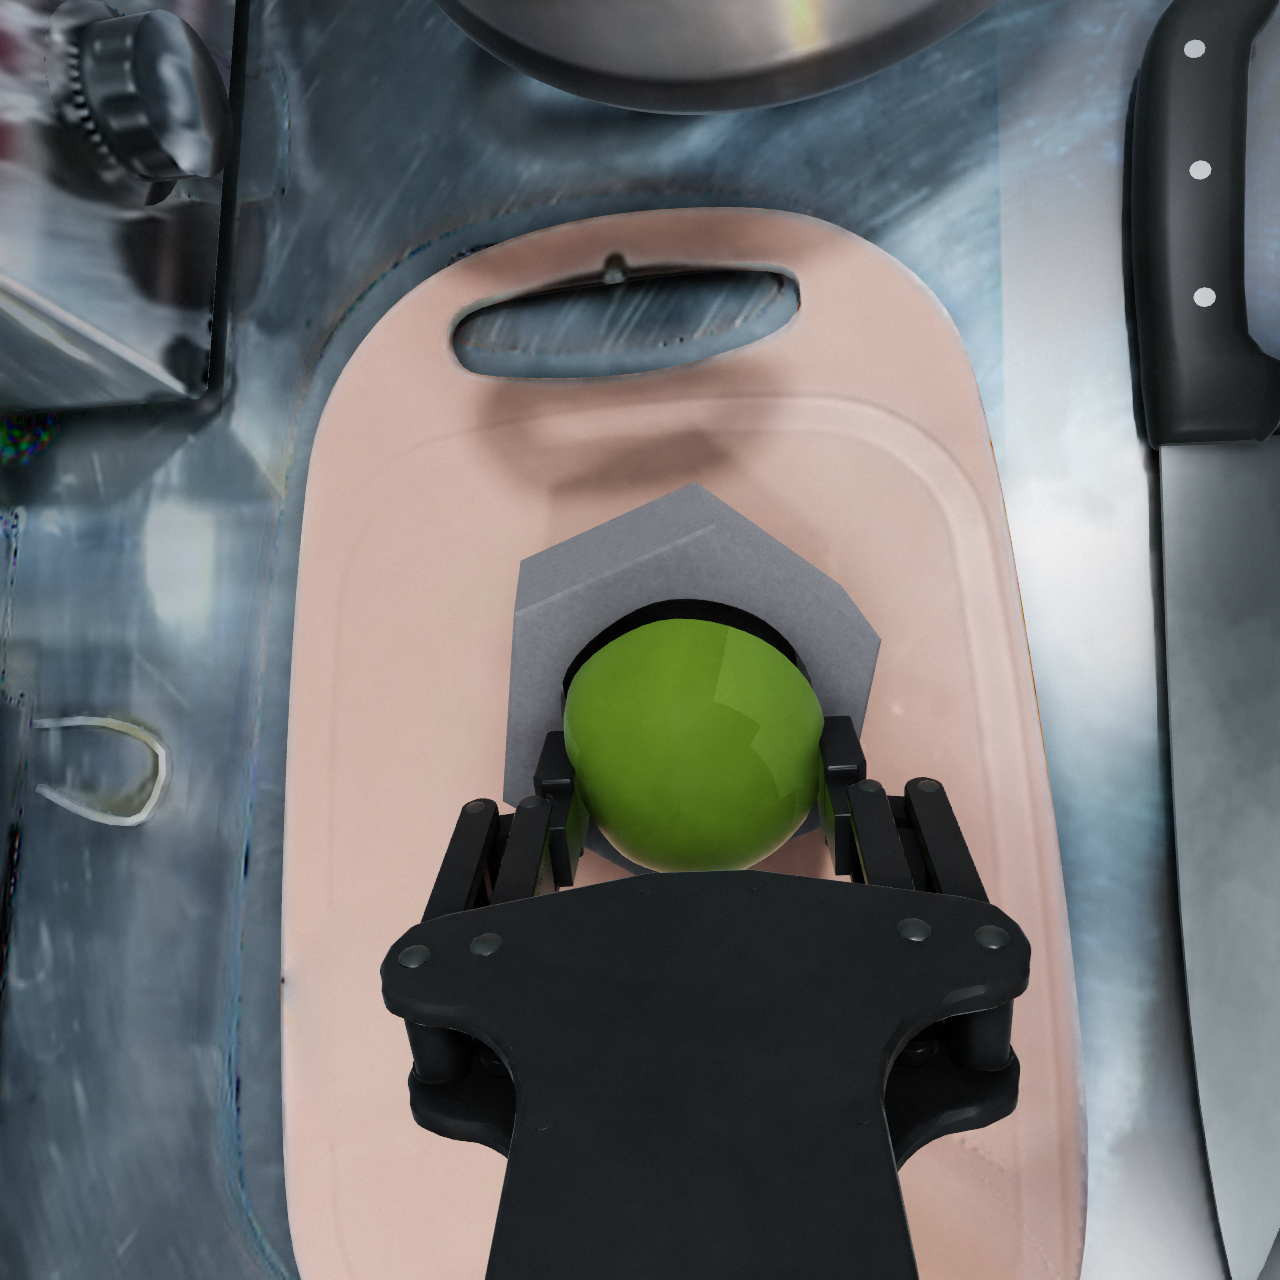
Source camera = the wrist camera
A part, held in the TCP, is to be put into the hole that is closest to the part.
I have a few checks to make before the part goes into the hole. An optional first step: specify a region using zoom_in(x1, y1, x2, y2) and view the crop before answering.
zoom_in(410, 470, 920, 980)
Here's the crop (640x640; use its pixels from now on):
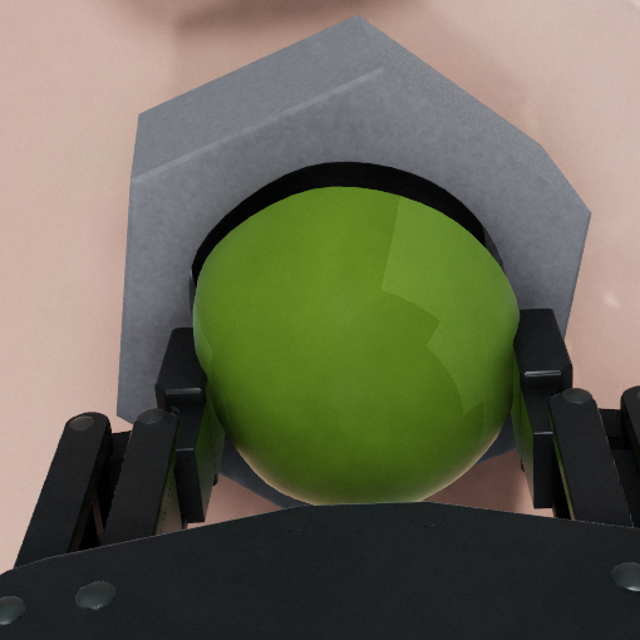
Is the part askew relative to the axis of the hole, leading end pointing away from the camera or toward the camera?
toward
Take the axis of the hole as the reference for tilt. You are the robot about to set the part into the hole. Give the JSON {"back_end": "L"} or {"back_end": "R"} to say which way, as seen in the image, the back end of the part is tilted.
{"back_end": "L"}
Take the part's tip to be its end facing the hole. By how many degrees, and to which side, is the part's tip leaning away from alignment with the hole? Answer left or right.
11 degrees, right
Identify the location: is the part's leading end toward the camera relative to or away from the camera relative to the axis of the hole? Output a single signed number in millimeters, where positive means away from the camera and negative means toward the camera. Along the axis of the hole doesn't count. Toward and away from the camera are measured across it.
0.5
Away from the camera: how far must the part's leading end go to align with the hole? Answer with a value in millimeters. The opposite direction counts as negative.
-0.5
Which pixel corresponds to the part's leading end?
(356, 336)
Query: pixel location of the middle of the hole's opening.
(349, 317)
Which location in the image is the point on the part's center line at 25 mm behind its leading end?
(346, 431)
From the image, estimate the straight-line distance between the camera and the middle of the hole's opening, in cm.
21.2 cm
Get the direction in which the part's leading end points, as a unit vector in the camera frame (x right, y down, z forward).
[0.11, -0.47, 0.88]
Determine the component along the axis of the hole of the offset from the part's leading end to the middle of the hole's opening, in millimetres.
5.9 mm
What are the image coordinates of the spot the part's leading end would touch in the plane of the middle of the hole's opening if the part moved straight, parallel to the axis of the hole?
(352, 319)
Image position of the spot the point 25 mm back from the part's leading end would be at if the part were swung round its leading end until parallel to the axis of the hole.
(376, 419)
